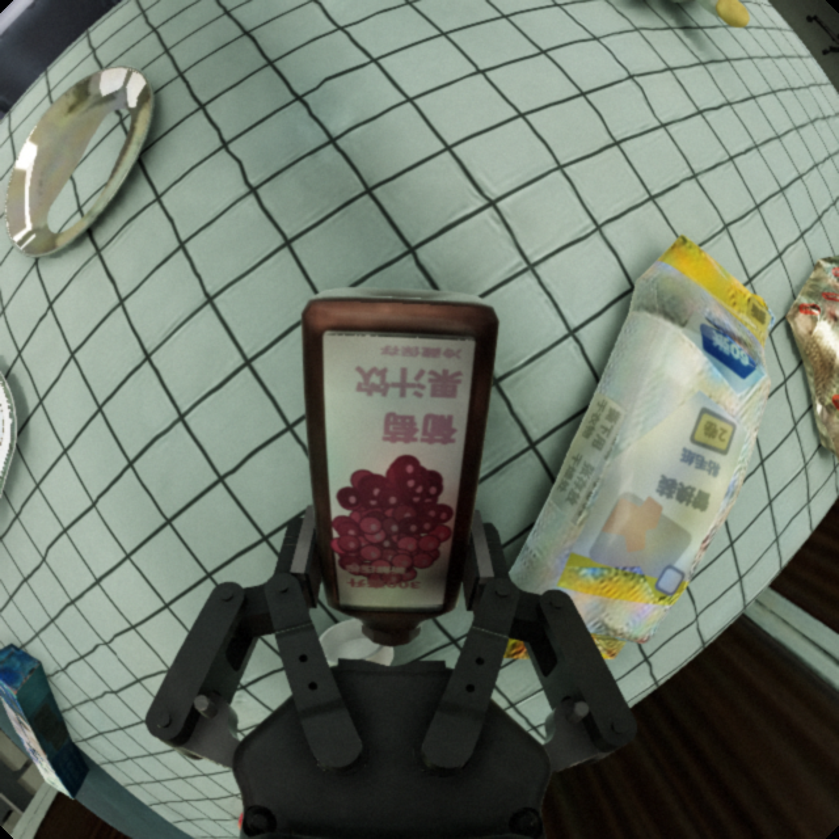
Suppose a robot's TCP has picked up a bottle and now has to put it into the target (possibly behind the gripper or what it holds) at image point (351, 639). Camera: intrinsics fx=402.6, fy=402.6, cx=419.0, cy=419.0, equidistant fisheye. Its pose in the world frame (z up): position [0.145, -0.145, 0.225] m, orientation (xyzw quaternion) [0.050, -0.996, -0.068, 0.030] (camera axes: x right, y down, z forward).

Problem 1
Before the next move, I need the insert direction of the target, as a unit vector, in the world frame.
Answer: [-0.28, 0.96, 0.00]
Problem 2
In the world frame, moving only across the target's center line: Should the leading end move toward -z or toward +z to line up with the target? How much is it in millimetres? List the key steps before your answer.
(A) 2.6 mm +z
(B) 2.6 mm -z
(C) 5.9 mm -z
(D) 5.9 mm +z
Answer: Move to the right ≈ -21.6 mm, along [-0.93, -0.27, -0.23]
Move further from the camera ≈ 2.4 mm, along [0.22, 0.06, -0.97]
z: -21.6 × -0.23 + 2.4 × -0.97 = 2.6 mm
=> A
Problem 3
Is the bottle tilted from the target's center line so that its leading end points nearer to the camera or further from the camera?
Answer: Further
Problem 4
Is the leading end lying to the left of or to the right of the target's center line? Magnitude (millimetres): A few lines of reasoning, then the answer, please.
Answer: Leading end at (391, 621), target at (351, 639)
Gap along the axis ≈ 6.3 mm
Pushed straight in, it lands at (393, 630)
Its miss has a component of 42.7 px to the right
Scale that way ≈ 1.98 px/mm
Offset = 42.7 / 1.98 = 21.6 mm
=> 21.6 mm right
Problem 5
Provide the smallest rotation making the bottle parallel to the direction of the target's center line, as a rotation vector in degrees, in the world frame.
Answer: [16, 5, 12]
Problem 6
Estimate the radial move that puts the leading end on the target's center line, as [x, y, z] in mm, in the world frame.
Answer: [20.7, 6.0, 2.6]
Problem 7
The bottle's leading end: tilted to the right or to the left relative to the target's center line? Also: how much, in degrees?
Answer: 8° left
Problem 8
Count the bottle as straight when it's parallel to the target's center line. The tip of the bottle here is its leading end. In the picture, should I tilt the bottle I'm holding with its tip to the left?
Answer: No
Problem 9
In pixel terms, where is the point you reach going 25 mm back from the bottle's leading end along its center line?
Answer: (391, 589)
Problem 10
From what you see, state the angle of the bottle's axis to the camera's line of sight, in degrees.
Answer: 37
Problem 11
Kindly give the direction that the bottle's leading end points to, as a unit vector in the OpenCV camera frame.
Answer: [-0.05, 0.91, 0.41]
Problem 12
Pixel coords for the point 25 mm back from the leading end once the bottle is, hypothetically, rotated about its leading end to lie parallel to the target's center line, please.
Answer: (379, 580)
